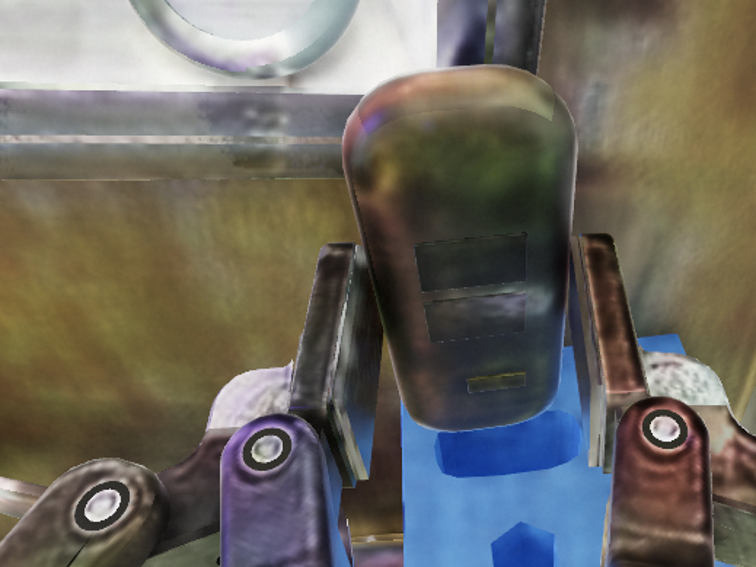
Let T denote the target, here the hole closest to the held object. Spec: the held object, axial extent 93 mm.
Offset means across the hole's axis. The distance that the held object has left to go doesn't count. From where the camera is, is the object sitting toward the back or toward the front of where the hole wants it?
front
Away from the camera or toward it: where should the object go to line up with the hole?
Away from it
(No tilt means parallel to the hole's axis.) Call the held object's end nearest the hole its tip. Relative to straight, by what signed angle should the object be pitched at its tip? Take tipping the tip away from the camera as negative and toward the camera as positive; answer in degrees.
+6°
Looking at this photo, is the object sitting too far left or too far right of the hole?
It's sitting too far left.
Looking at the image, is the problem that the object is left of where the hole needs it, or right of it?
It's left of it.
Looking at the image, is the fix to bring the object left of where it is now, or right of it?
The fix is to bring it right.
